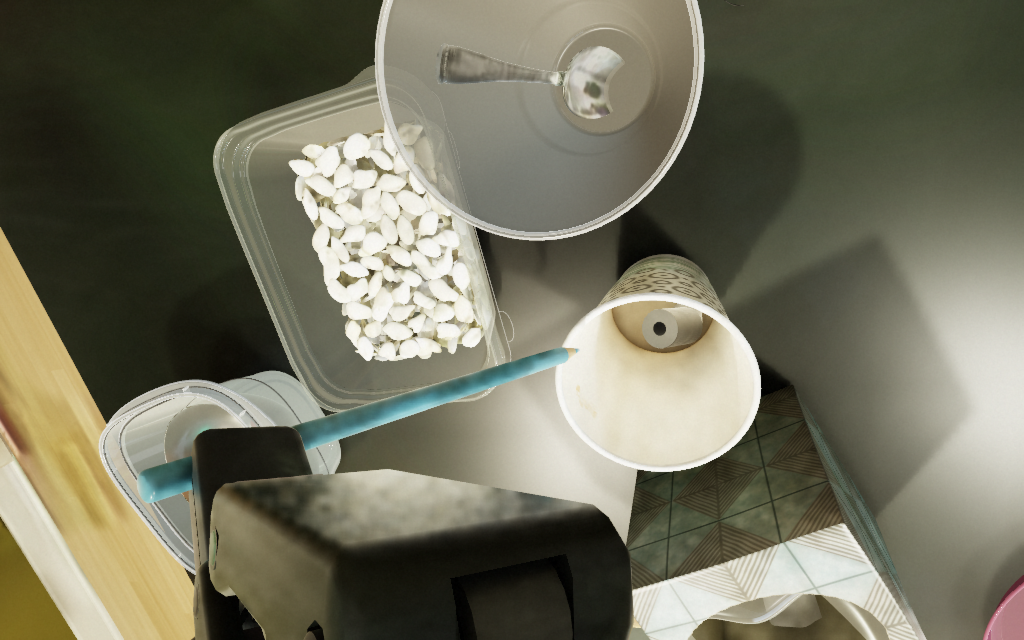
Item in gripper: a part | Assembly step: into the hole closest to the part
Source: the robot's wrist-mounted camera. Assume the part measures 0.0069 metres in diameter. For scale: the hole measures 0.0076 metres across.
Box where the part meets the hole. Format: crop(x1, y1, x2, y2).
crop(520, 240, 720, 440)
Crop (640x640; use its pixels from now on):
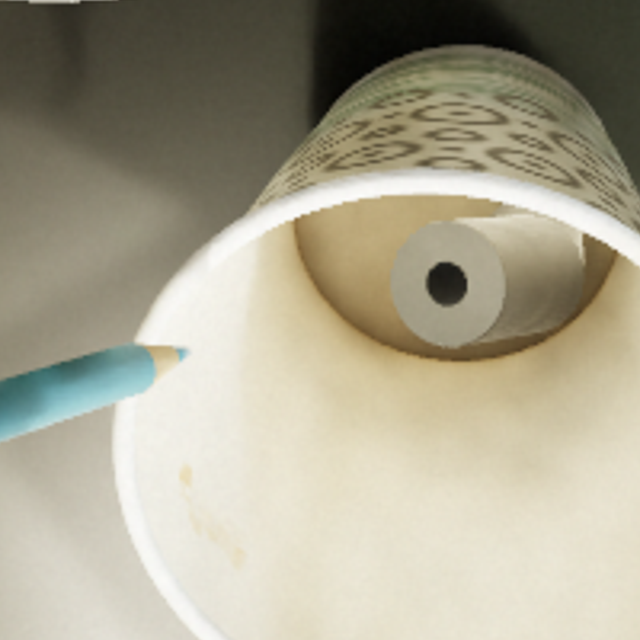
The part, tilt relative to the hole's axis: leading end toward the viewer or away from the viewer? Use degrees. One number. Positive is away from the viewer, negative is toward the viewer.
4
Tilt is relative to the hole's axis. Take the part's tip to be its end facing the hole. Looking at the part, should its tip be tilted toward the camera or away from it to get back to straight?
toward
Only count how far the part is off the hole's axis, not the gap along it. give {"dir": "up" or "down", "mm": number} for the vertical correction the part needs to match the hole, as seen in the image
{"dir": "up", "mm": 4.9}
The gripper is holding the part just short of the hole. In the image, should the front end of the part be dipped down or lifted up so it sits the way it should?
down
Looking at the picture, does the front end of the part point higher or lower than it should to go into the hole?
higher
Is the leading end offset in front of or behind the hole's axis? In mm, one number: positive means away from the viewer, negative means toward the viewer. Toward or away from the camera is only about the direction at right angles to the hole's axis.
-0.7
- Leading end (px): (188, 351)
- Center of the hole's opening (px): (446, 284)
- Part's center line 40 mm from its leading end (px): (20, 404)
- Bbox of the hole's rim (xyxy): [426, 261, 467, 306]
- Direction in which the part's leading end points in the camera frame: [0.59, -0.12, 0.80]
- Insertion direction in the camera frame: [0.66, -0.05, 0.75]
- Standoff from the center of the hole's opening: 78.4 mm
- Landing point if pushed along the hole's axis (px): (454, 312)
